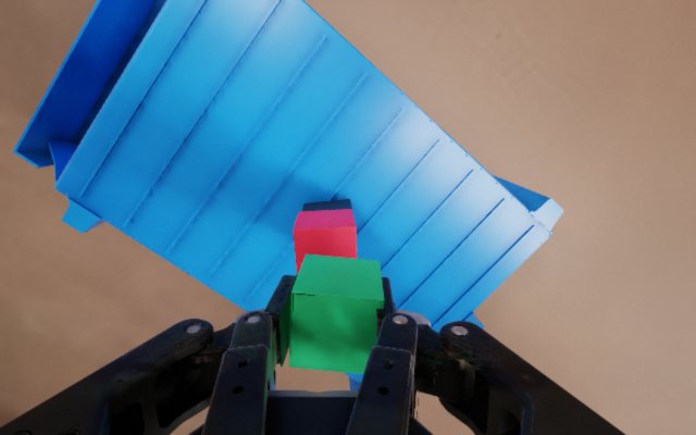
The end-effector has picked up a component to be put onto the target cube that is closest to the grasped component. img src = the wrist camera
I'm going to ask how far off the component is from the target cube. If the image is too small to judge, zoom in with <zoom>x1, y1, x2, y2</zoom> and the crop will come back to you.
<zoom>200, 170, 380, 350</zoom>
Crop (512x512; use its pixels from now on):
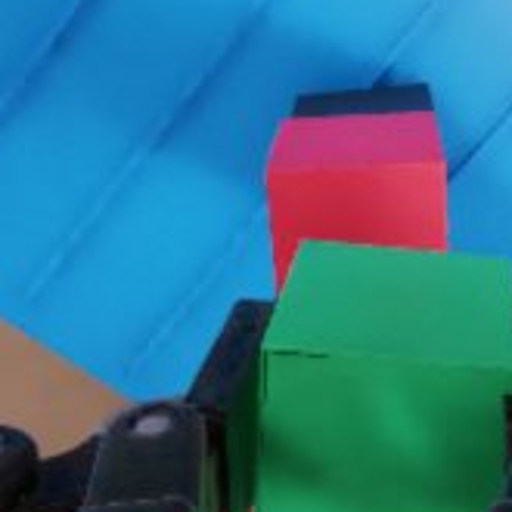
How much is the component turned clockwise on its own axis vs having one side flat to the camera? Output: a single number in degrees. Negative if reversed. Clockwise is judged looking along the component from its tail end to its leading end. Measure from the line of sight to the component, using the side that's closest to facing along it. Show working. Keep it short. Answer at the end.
Across its leading end, its midline runs from [296, 331] to [501, 350]
Square to the camera, that would run from [296, 328] to [501, 352]
So it's rolled about 2° counterclockwise
=> -2
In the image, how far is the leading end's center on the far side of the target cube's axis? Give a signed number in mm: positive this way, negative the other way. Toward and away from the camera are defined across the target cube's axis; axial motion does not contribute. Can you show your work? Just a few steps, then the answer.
Leading end at [398, 340], target cube at [360, 247]
Gap along the axis ≈ 30.7 mm
Pushed straight on, it lands at [394, 264]
Its miss has a component of 17.7 px farther from the camera
Scale that way ≈ 4.54 px/mm
Offset = 17.7 / 4.54 = 3.9 mm
=> 3.9
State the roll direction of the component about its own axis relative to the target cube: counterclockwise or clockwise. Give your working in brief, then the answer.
Across its leading end, its midline runs from [296, 331] to [501, 350]
Matched to the target cube, that would run from [296, 342] to [501, 338]
So it's rolled about 7° clockwise
=> Clockwise
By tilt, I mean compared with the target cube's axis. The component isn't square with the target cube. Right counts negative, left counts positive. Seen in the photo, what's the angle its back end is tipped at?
5°
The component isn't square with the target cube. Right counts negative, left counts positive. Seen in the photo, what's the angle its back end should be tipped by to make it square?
-5°
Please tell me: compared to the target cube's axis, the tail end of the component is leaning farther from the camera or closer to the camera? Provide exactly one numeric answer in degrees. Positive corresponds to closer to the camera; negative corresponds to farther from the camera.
0
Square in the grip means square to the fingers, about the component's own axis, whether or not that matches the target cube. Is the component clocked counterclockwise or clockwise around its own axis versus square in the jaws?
Clockwise
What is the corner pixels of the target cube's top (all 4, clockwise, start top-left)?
[263, 169], [446, 159], [451, 321], [278, 332]
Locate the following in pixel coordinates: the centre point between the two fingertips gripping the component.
[397, 363]
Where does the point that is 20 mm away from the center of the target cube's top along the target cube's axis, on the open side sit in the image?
[359, 293]
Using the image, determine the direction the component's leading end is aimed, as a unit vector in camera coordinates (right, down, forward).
[0.04, -0.30, 0.95]
